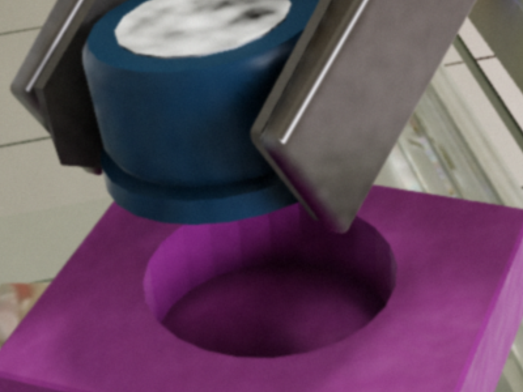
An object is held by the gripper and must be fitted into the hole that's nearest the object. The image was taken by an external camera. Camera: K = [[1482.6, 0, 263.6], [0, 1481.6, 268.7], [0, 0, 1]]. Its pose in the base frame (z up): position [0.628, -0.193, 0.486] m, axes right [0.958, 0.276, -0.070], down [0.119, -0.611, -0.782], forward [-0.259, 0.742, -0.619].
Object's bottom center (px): (230, 157)
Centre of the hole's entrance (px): (269, 273)
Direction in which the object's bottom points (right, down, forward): [0.16, 0.83, 0.53]
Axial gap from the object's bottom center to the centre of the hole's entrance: 23 mm
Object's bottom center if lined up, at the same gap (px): (260, 163)
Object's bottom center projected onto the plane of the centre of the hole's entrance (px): (241, 266)
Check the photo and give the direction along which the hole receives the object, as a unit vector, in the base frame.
[0.00, 0.00, -1.00]
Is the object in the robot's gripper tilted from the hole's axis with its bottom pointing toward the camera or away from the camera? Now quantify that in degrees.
Toward, 6°
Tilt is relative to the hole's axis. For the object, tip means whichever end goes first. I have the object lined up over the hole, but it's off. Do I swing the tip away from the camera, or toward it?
Away from the camera.
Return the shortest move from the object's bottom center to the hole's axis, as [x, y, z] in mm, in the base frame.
[5.4, -0.7, 0.0]
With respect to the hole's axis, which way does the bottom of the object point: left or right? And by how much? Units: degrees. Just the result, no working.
Right, 5°
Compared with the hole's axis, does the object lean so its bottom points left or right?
Right
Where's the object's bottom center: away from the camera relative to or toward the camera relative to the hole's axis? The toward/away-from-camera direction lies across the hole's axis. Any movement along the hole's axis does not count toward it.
Away
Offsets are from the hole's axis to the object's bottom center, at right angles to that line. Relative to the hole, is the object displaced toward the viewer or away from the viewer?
Away from the viewer
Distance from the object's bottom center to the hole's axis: 5 mm
